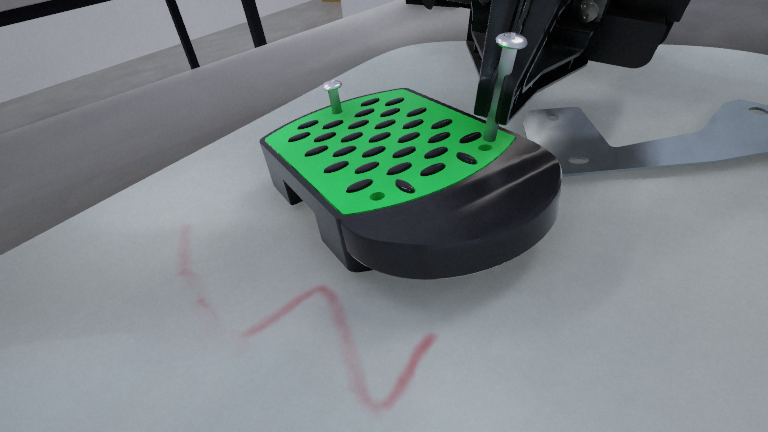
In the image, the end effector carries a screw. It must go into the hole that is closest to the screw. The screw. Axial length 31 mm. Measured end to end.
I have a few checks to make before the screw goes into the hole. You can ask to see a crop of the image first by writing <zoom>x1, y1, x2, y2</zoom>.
<zoom>430, 30, 580, 180</zoom>
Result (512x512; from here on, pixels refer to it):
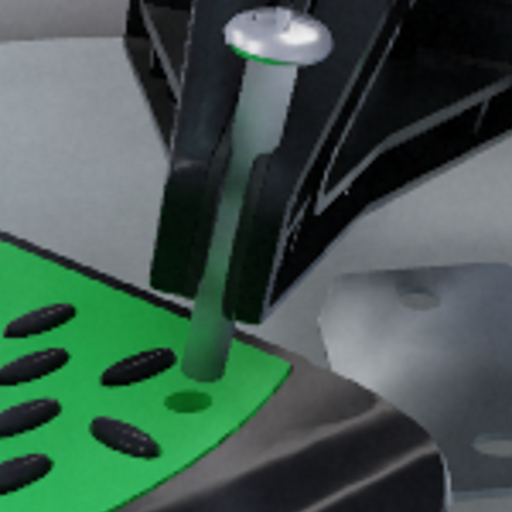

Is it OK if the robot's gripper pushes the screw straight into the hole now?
No. Swing the screw's top 11° left and 7° farther from the camera, pivoting on its bottom. Move the screw 1 mm left and 1 mm farther from the camera. Then push it straight in.
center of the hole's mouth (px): [188, 401]
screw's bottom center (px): [202, 370]
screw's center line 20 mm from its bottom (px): [251, 156]
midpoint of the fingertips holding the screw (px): [233, 228]
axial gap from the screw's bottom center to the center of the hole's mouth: 4 mm
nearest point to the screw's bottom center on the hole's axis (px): [187, 365]
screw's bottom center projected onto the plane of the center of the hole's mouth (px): [202, 407]
